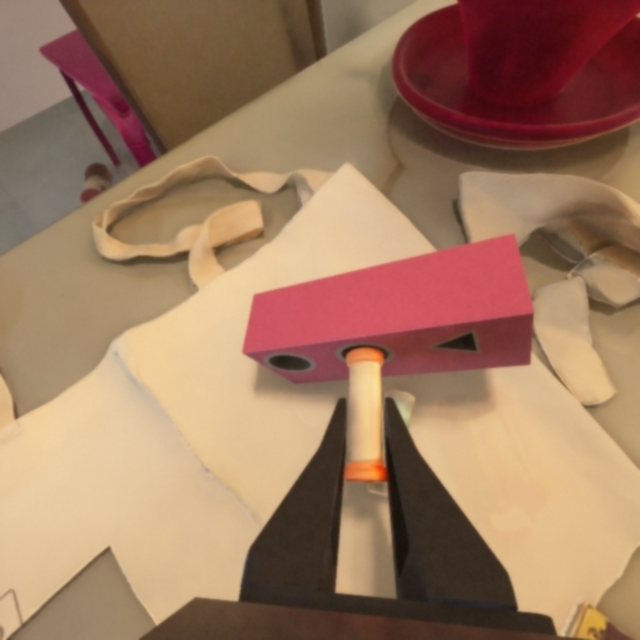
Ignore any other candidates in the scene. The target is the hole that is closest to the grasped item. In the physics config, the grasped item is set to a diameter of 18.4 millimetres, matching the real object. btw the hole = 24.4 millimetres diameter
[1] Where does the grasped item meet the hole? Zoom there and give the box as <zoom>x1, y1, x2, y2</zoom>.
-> <zoom>270, 300, 460, 490</zoom>
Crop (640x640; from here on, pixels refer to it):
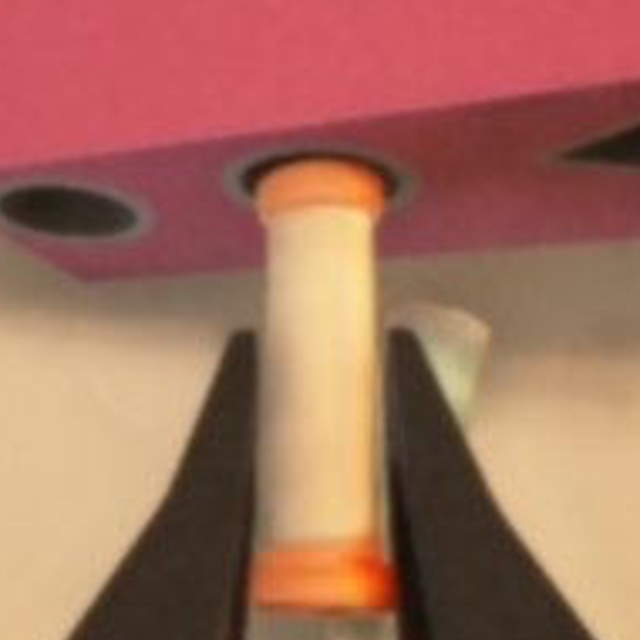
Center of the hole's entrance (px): (319, 184)
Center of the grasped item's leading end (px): (319, 182)
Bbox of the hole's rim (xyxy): [239, 152, 400, 212]
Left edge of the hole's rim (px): (238, 181)
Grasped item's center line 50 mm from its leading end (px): (322, 541)
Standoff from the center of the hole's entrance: 0.001 m
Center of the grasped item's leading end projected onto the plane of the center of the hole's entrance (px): (319, 179)
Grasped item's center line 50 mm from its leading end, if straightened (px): (312, 542)
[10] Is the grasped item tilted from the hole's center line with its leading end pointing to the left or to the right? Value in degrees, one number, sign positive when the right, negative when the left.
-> -2
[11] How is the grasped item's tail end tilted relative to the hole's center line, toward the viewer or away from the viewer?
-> Toward
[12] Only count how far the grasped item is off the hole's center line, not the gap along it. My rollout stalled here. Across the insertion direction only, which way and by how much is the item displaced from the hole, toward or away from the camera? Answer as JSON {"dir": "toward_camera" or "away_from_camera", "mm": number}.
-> {"dir": "toward_camera", "mm": 2}
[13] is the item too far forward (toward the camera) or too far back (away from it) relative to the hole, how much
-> too far forward, 2 mm
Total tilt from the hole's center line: 3 degrees
